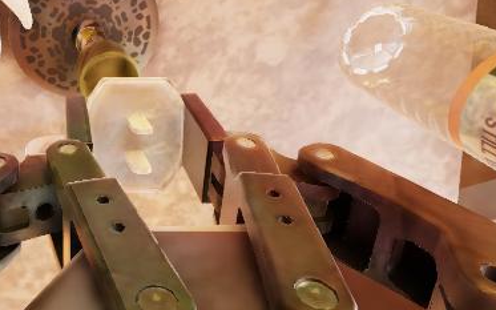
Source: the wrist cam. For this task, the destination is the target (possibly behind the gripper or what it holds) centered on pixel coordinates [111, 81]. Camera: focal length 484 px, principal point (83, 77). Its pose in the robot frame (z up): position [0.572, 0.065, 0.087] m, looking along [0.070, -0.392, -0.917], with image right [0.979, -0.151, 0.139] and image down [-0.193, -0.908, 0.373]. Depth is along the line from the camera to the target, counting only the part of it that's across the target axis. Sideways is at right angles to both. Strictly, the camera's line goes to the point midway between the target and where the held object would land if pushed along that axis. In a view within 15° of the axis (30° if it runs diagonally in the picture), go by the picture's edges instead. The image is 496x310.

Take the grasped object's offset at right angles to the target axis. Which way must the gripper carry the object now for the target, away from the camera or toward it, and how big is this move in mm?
Away from the camera, 6.9 mm.
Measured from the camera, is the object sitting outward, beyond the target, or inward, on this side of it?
Inward
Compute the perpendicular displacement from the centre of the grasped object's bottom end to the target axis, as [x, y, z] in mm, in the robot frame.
[3.2, -6.3, 0.0]
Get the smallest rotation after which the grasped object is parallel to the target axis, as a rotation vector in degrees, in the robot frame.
[12, 2, 0]
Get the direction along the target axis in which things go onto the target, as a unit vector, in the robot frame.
[0.00, 0.00, -1.00]
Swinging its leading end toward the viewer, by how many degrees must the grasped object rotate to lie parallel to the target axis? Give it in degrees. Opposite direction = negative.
13
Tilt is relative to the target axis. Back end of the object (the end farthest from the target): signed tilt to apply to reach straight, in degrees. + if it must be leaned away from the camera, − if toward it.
13°
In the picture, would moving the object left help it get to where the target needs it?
No
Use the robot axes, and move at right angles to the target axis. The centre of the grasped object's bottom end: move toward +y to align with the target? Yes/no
no
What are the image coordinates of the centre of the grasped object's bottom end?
(132, 134)
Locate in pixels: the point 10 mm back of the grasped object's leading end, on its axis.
(138, 143)
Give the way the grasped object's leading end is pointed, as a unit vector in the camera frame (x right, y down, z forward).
[-0.07, -0.17, 0.98]
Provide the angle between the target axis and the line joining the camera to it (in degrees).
25
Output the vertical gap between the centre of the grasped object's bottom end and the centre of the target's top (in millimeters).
59.7
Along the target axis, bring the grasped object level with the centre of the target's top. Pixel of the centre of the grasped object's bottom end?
(102, 70)
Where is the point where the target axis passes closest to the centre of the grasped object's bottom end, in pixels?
(143, 147)
